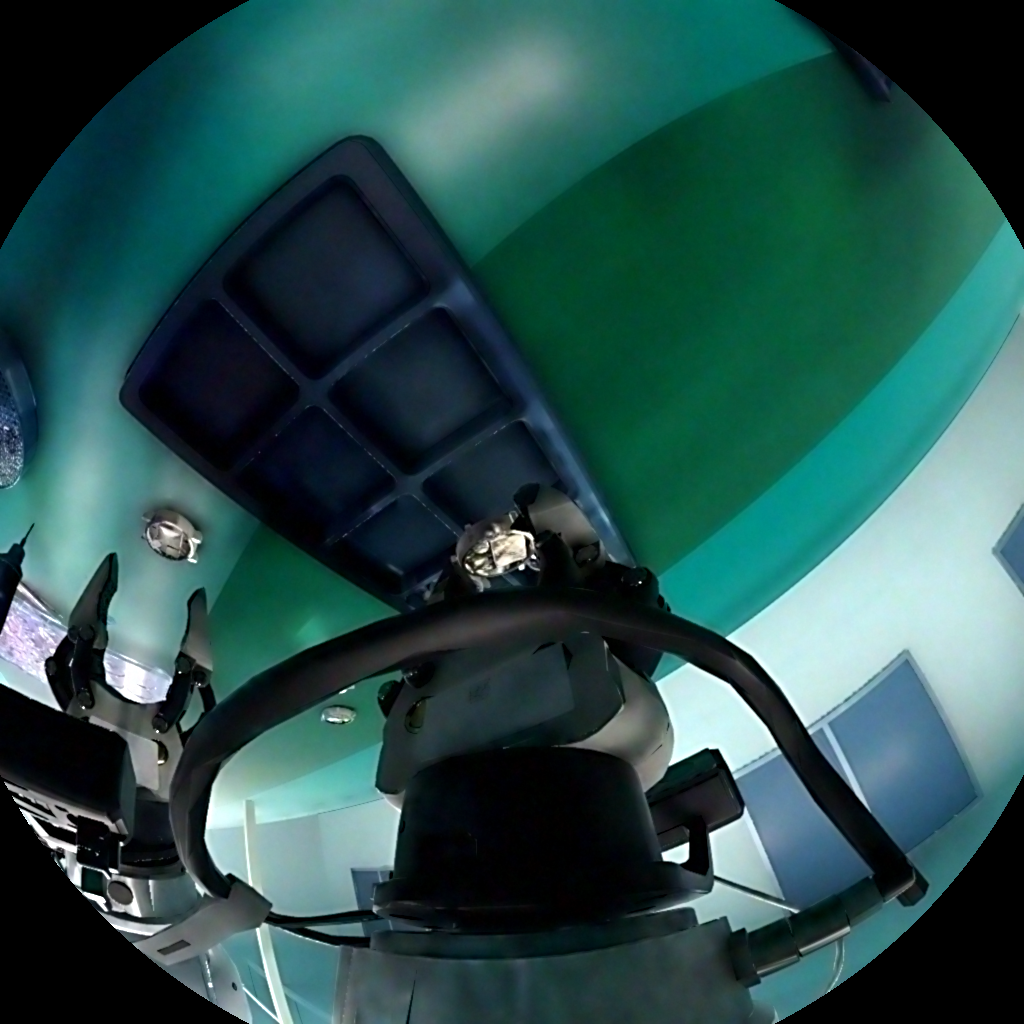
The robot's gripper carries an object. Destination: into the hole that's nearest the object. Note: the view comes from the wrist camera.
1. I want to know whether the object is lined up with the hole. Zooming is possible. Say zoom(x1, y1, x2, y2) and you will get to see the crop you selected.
zoom(260, 360, 580, 680)
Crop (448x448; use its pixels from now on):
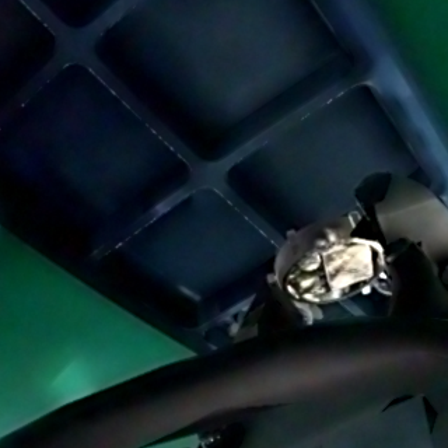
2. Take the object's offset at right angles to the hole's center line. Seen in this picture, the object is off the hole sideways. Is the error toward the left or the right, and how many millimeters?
Toward the left, 11 mm
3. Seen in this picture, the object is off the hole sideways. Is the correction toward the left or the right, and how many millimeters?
Toward the right, 11 mm
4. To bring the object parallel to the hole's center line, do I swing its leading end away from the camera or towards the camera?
away
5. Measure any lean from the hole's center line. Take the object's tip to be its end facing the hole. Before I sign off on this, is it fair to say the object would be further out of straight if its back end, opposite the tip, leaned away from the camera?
Yes
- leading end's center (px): (326, 250)
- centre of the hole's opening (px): (334, 180)
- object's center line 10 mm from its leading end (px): (335, 274)
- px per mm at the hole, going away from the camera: 2.0
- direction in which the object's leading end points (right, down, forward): [-0.31, -0.74, 0.60]
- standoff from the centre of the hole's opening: 34 mm
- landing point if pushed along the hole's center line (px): (307, 187)
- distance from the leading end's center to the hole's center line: 11 mm
